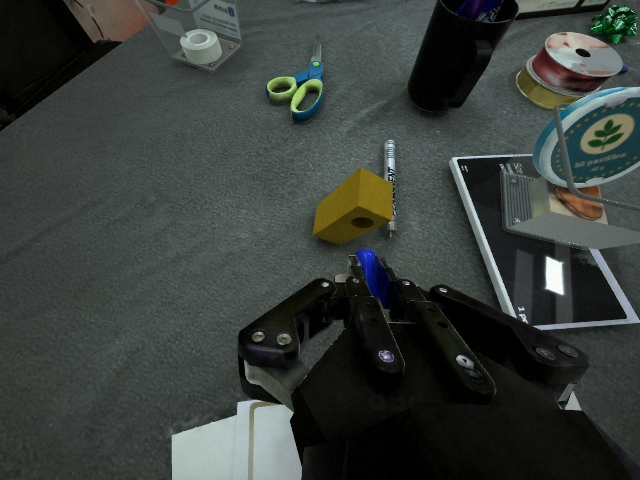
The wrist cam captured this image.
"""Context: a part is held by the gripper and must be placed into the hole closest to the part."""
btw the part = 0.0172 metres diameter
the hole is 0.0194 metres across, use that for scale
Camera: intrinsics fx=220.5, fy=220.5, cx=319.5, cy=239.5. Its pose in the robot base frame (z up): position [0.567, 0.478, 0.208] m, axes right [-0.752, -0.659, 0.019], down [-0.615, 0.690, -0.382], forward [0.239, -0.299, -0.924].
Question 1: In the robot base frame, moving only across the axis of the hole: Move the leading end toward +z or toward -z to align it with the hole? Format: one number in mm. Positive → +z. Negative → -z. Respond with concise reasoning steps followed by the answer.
Move to the right ≈ -3.1 mm, along [-0.82, -0.55, 0.18]
Move away from the viewer ≈ -7.1 mm, along [-0.15, -0.10, -0.98]
z: -3.1 × 0.18 + -7.1 × -0.98 = 6.4 mm
Answer: 6.4

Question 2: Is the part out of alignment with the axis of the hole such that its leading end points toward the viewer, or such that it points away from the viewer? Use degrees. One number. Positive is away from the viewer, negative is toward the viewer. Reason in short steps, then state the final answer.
If it were straight, the part would be seen about 70° from end-on
It's seen about 60° from end-on
Its tail end leans 70 - 60 = 10° toward the viewer, so its leading end points away from the viewer
Answer: 10

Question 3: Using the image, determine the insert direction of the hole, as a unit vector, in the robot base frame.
[0.56, -0.83, 0.00]

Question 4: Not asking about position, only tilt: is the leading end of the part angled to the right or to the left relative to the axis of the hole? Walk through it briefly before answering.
Leading end at (364, 253)
20 mm back along its center line: (366, 276)
If it were straight, that would be at (363, 277)
The difference has a component of 2.6 px to the right
At about 1.31 px/mm, that's 2.6 / 1.31 = 2.0 mm
Its tail end leans asin(2.0 / 20) = 6° that way, so its leading end points to the left
Answer: left

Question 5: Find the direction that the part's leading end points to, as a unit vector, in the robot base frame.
[0.60, -0.77, -0.19]

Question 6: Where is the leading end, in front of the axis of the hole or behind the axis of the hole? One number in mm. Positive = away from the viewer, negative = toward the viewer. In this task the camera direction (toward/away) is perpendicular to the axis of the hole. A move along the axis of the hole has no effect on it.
7.1

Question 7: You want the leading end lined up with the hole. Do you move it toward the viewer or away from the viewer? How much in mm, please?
7.1 mm toward

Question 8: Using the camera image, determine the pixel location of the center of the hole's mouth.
(362, 222)

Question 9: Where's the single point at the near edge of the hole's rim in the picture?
(362, 217)

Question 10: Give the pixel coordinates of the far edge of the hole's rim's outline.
(362, 228)

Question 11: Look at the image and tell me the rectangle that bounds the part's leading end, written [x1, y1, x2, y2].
[354, 248, 375, 258]

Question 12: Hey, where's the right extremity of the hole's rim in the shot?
(374, 223)

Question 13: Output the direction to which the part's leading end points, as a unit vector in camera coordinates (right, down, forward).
[0.05, -0.83, 0.55]

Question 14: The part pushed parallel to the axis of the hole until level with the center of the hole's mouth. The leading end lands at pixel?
(366, 226)

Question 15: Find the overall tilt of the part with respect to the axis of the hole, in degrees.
12
